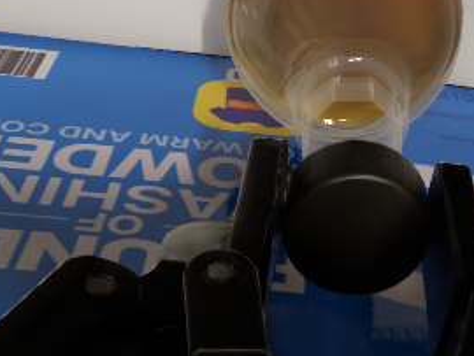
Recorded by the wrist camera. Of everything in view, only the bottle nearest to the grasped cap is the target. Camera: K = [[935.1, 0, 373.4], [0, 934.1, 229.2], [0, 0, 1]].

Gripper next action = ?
Swing the grasped cap's back end 4 deg away from the viewer, pivoting on its leading end. Then guide it straight on.
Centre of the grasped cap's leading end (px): (355, 204)
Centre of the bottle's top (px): (352, 141)
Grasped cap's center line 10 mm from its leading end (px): (356, 229)
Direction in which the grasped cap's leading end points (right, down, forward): [-0.04, -0.52, 0.85]

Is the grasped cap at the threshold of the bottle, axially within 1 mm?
No
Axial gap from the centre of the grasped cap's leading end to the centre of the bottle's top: 26.4 mm
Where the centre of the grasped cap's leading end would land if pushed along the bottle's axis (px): (351, 141)
